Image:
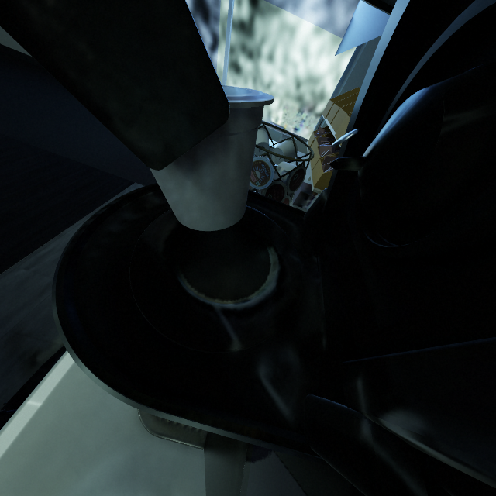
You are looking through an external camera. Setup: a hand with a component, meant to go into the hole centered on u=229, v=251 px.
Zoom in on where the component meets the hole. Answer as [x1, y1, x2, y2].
[110, 120, 350, 360]
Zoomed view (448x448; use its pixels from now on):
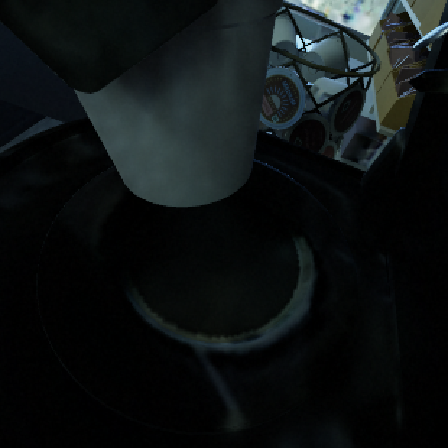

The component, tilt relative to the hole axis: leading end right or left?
Right

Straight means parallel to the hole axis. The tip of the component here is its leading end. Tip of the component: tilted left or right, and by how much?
Right by 11.7°

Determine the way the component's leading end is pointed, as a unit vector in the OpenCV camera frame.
[-0.06, 0.63, 0.77]

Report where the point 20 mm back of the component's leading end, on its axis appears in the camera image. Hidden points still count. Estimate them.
[177, 93]

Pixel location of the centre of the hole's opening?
[222, 244]

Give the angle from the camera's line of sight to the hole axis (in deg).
34.9

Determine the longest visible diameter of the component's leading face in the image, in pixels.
130

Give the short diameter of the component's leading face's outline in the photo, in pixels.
77

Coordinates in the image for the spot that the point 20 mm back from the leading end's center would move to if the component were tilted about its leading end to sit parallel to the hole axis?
[194, 98]

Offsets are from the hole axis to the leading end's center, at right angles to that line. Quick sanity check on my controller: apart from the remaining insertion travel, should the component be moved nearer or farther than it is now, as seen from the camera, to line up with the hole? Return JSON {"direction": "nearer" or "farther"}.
{"direction": "nearer"}

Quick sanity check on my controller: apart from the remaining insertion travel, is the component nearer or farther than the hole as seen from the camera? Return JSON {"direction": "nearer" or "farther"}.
{"direction": "farther"}

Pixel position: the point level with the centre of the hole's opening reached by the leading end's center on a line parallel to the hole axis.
[187, 182]

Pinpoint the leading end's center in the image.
[189, 165]

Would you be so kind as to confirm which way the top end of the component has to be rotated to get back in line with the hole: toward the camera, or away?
Toward

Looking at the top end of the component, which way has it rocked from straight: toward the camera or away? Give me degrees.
Away from the camera, 3.5°

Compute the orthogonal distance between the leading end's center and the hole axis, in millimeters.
24.5

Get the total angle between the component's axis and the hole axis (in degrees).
12.2
